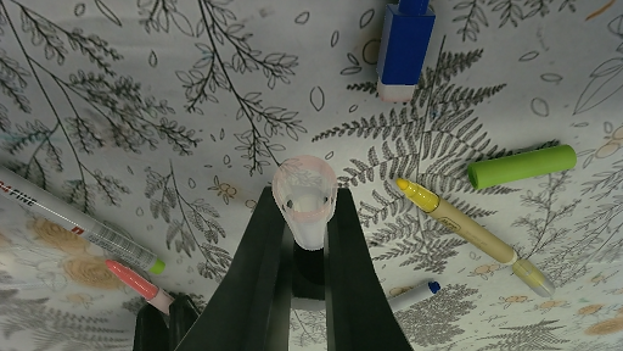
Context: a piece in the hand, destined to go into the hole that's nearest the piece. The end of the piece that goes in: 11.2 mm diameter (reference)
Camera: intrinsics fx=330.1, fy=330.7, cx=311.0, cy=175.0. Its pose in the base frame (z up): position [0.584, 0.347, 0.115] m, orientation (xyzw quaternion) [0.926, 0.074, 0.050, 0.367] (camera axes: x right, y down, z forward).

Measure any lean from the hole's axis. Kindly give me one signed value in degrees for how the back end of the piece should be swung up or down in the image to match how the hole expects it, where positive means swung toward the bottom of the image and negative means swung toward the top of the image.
-5°
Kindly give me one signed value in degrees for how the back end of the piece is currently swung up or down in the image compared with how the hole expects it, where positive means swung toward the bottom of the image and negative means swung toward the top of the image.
+5°
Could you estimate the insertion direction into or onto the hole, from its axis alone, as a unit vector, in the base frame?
[0.00, -0.93, -0.36]
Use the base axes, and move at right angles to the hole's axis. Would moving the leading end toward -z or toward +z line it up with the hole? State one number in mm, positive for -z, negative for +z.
-5.9
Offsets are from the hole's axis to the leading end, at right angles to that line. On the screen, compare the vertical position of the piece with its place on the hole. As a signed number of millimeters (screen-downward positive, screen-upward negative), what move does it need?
+6.5 mm
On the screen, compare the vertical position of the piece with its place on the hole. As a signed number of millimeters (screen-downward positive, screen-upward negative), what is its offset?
-6.5 mm
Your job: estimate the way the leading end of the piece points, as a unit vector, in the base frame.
[0.21, -0.88, -0.43]
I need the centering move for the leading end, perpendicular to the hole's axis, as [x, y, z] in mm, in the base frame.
[3.6, -2.3, 5.9]
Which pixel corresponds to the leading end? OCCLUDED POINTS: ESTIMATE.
[312, 231]
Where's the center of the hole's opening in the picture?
[323, 255]
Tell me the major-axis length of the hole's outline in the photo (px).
59 px
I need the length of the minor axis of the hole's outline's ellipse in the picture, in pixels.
55 px
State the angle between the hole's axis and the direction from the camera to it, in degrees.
17°
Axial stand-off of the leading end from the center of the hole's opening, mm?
1.5 mm
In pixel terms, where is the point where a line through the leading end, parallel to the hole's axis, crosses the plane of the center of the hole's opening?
[311, 232]
